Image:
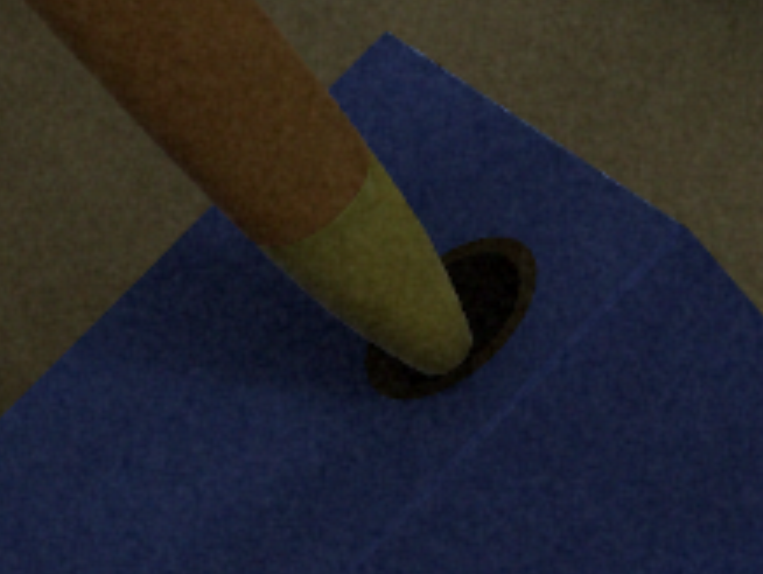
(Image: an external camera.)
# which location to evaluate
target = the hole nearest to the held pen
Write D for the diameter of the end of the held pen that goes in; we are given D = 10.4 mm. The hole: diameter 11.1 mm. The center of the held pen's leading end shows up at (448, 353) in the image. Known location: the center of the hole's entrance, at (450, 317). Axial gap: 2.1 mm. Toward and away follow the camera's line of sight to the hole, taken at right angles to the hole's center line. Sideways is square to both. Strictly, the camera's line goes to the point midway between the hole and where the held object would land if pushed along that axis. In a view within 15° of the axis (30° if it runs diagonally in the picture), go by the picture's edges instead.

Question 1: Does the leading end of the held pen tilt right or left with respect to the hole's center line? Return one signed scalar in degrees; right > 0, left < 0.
-1.9
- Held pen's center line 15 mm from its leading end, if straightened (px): (312, 207)
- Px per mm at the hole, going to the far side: 8.2
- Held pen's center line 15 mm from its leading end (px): (318, 203)
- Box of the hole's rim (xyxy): [382, 252, 519, 383]
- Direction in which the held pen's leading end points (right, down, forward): [0.49, 0.67, 0.57]
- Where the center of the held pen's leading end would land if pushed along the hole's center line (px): (466, 373)

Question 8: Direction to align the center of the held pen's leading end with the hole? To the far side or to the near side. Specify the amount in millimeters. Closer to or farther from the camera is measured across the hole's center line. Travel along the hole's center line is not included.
6.3 mm to the far side

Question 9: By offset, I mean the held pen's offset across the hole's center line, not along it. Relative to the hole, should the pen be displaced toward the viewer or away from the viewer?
Away from the viewer
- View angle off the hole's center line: 57.2°
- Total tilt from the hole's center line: 1.9°
